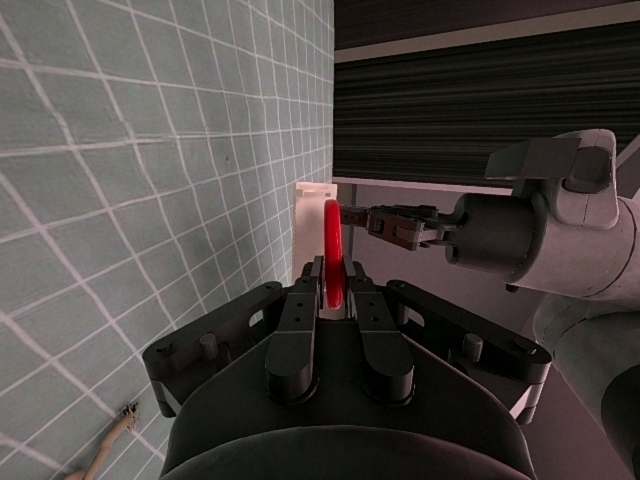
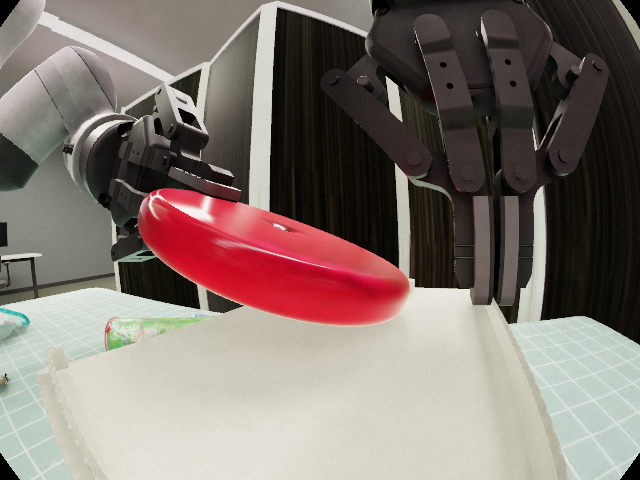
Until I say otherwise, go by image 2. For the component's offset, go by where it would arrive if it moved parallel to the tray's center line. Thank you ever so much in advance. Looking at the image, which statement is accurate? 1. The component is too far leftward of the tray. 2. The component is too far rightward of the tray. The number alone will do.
1
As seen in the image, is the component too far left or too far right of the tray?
Too far left
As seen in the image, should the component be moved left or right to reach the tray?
Right
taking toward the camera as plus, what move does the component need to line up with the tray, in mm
+24.4 mm
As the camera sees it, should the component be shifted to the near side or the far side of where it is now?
the near side
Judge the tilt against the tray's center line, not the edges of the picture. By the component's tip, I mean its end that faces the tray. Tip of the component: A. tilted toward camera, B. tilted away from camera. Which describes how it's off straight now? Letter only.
B
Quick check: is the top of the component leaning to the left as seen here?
No.
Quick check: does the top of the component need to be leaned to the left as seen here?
Yes.
